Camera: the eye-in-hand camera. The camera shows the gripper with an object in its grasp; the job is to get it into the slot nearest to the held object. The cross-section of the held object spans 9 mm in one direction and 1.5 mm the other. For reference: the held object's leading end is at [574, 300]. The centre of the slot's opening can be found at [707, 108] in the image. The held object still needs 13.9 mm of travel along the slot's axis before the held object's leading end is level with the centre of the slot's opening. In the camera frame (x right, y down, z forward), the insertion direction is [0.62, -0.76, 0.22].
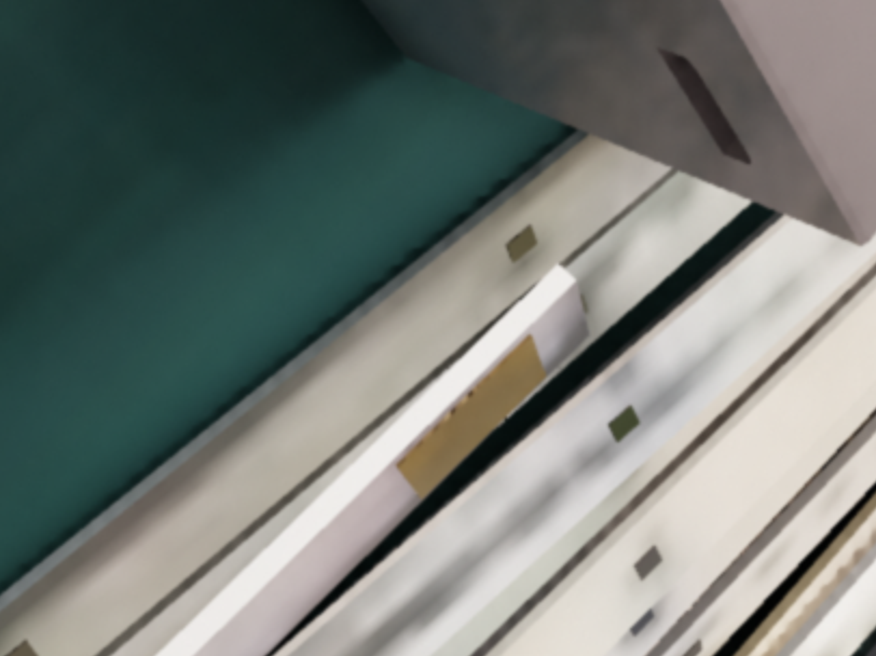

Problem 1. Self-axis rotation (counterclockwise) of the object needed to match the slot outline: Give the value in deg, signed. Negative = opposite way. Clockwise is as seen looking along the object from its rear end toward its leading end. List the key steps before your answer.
Across its leading end, its midline runs from [566, 292] to [583, 308]
Matched to the slot, that would run from [567, 295] to [582, 306]
So it's rolled about 26° clockwise
So: +26
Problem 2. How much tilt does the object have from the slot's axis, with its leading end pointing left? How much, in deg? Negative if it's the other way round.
-8
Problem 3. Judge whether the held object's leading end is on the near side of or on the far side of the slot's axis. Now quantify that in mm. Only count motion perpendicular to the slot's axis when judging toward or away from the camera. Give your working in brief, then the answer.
Leading end at [574, 300], slot at [707, 108]
Gap along the axis ≈ 13.9 mm
Pushed straight in, it lands at [725, 106]
Its miss has a component of 12.9 px to the near side
Scale that way ≈ 6.18 px/mm
Offset = 12.9 / 6.18 = 2.1 mm
So: 2.1 mm to the near side
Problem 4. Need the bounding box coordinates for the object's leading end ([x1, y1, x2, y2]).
[558, 263, 589, 334]
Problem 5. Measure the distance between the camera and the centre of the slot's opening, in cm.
9.8 cm
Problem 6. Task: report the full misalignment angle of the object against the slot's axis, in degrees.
8
